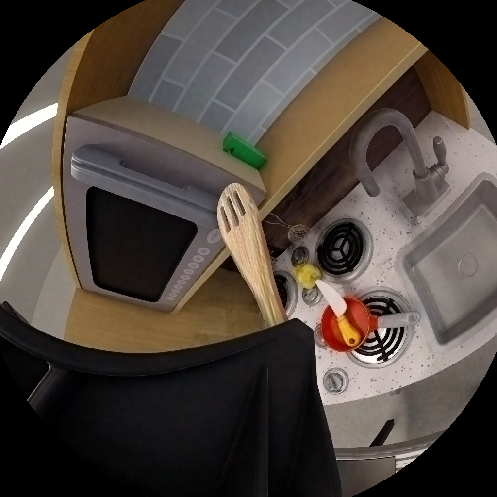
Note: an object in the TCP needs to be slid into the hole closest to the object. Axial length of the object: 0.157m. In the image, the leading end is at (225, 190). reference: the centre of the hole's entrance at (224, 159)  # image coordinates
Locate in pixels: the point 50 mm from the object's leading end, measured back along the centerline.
(245, 243)

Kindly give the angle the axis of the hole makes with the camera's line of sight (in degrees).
19.3°

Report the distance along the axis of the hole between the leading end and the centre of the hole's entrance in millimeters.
Can't tell exactly from this far: probably 72 to 94 mm. A closer look would settle it.

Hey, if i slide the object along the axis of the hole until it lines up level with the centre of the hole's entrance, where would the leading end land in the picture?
(221, 156)

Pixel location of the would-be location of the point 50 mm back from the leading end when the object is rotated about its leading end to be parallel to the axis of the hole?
(232, 236)

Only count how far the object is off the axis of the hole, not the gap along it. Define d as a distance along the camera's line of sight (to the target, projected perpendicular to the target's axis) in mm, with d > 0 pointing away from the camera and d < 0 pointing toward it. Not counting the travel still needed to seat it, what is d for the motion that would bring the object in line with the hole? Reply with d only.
3.9

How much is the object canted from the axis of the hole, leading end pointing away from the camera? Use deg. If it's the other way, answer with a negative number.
-8.3

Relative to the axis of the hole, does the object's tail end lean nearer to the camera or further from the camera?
Further

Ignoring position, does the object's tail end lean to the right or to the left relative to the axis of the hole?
Right

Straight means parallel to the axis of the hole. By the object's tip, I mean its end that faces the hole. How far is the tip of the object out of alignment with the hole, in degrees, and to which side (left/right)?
7.4 degrees, left

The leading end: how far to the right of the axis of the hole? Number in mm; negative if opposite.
-3.2

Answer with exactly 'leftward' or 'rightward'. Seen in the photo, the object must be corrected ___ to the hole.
rightward
